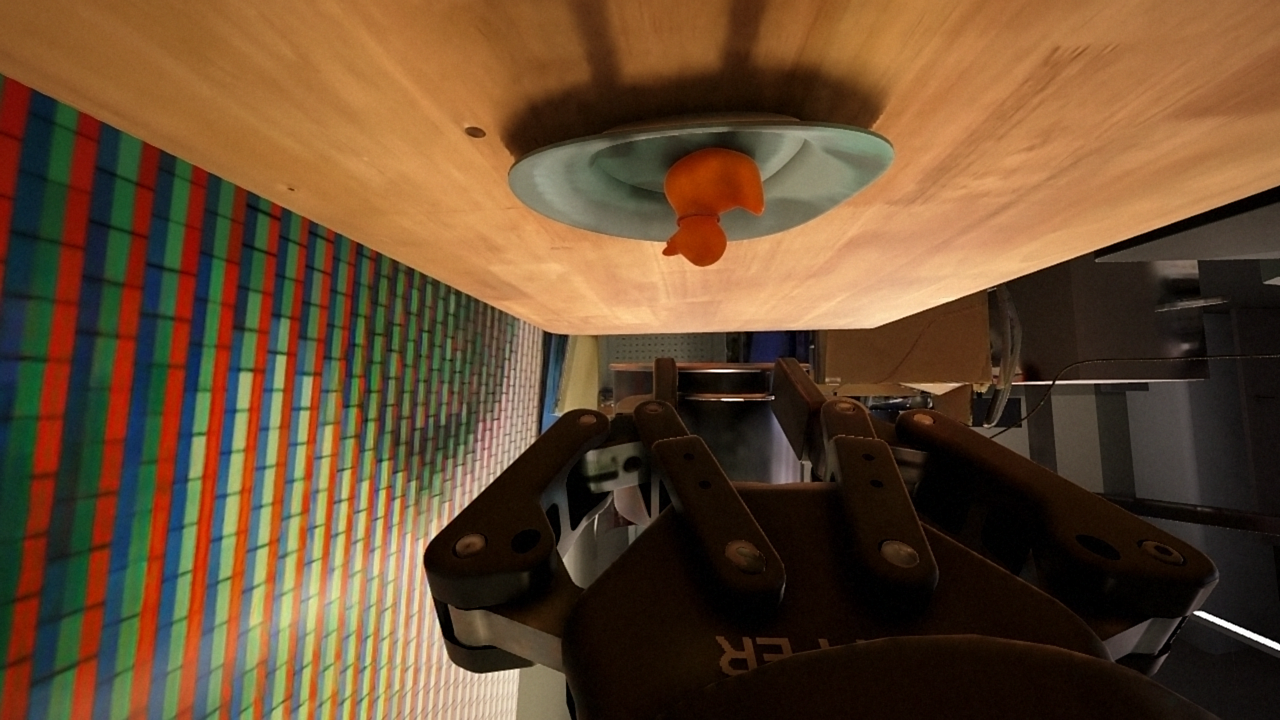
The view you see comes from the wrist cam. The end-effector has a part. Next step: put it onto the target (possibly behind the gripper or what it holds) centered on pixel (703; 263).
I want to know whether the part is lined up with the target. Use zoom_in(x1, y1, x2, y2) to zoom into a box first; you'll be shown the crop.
zoom_in(590, 220, 870, 500)
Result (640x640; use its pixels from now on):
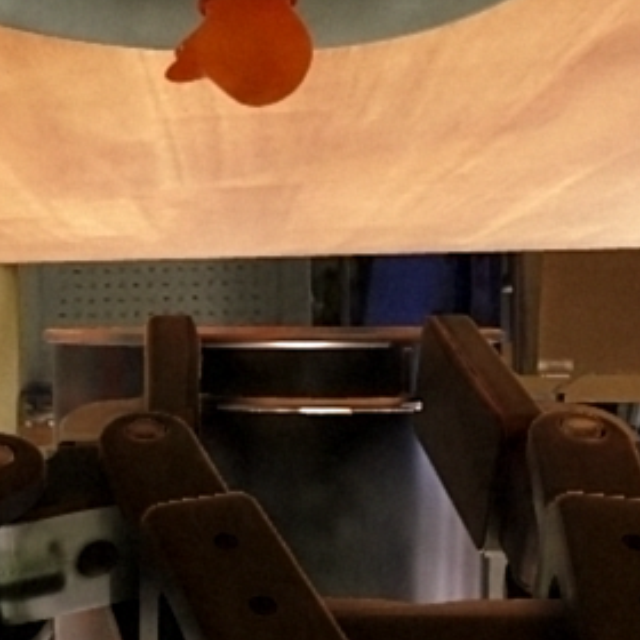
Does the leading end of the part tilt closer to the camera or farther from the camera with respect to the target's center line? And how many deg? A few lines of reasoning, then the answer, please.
If it were straight, the part would be seen about 86° from end-on
It's seen about 91° from end-on
Its tail end leans 91 - 86 = 5° farther from the camera, so its leading end points closer to the camera
So: 5 degrees closer
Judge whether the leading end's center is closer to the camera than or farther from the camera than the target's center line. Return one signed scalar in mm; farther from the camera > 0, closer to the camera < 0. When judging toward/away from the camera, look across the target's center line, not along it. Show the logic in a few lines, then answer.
Leading end at [265, 328], target at [259, 99]
Gap along the axis ≈ 49.6 mm
Pushed straight on, it lands at [260, 101]
Its miss has a component of 2.0 px farther from the camera
Scale that way ≈ 1.33 px/mm
Offset = 2.0 / 1.33 = 1.5 mm
So: 1.5
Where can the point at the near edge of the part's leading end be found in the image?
[265, 331]
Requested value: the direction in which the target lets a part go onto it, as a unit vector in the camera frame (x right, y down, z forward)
[-0.01, -1.00, 0.08]
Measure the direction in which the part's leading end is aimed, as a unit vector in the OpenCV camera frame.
[-0.01, -1.00, 0.00]
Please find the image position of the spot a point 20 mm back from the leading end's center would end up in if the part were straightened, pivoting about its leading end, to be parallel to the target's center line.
[267, 422]
